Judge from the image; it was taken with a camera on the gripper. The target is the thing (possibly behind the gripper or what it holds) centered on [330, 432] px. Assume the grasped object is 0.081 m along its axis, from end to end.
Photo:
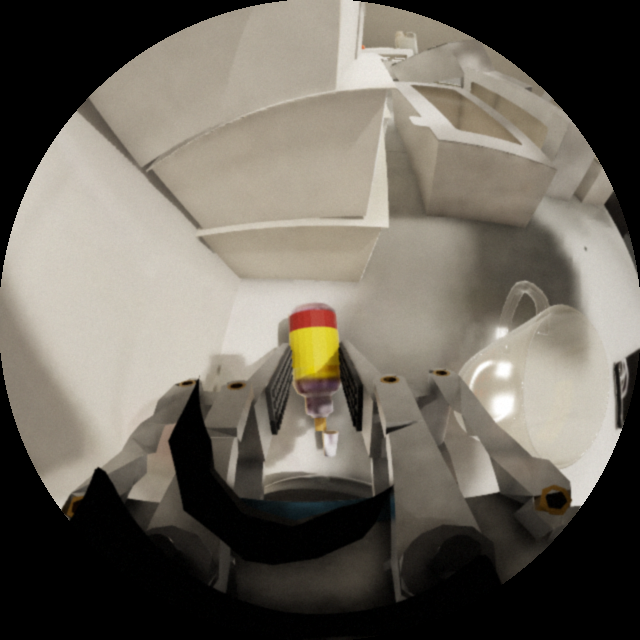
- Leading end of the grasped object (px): (321, 429)
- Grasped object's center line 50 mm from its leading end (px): (315, 353)
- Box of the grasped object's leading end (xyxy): [315, 428, 326, 431]
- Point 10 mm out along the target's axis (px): (330, 417)
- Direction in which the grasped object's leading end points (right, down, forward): [0.08, 0.95, -0.29]
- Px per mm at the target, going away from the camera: 0.4
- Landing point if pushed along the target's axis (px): (321, 433)
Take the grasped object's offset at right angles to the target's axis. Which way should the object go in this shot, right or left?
It should go right.
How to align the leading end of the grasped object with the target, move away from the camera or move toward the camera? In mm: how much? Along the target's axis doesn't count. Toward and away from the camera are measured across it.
Hard to tell from this view: somewhere between 1.0 mm toward and 11.0 mm away. A closer look or another angle would help.
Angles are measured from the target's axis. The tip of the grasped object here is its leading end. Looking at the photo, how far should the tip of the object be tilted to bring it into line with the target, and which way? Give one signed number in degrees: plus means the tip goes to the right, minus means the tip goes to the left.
-5.3°
